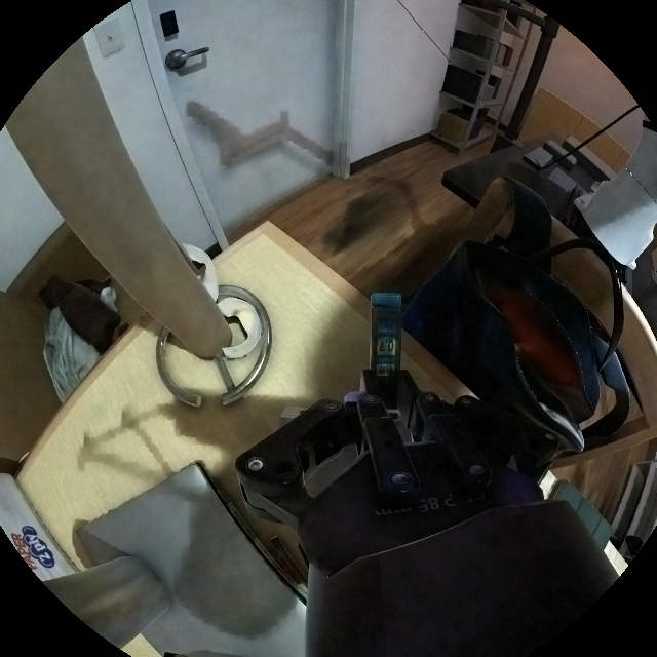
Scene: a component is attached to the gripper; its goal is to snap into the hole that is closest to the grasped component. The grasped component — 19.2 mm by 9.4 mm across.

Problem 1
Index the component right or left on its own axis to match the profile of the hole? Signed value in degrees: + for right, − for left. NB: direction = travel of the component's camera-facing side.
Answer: 1.3
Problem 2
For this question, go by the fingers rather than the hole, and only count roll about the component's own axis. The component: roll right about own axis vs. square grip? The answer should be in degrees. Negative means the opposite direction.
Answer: -0.4
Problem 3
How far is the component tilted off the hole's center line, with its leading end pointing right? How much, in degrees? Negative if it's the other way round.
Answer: 1.5
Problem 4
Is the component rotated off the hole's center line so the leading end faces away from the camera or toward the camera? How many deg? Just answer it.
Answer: Away, 1.5 deg
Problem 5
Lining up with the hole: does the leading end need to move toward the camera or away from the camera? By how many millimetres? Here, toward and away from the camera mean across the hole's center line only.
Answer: Unclear from this view: somewhere between 8.0 mm toward and 2.0 mm away. I'd look again from closer, or from another side.
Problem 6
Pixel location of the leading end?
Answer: (383, 407)
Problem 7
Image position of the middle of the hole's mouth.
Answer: (383, 415)
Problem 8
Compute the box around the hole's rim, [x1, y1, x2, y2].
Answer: [365, 412, 402, 419]
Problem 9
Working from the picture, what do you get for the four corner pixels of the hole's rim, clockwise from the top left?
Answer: (365, 412), (397, 412), (402, 418), (367, 419)
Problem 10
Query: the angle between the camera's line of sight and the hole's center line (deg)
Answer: 72.1 deg
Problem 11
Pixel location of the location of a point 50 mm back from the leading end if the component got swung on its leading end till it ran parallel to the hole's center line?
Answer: (387, 331)
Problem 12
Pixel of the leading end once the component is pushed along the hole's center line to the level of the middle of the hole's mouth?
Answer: (382, 416)
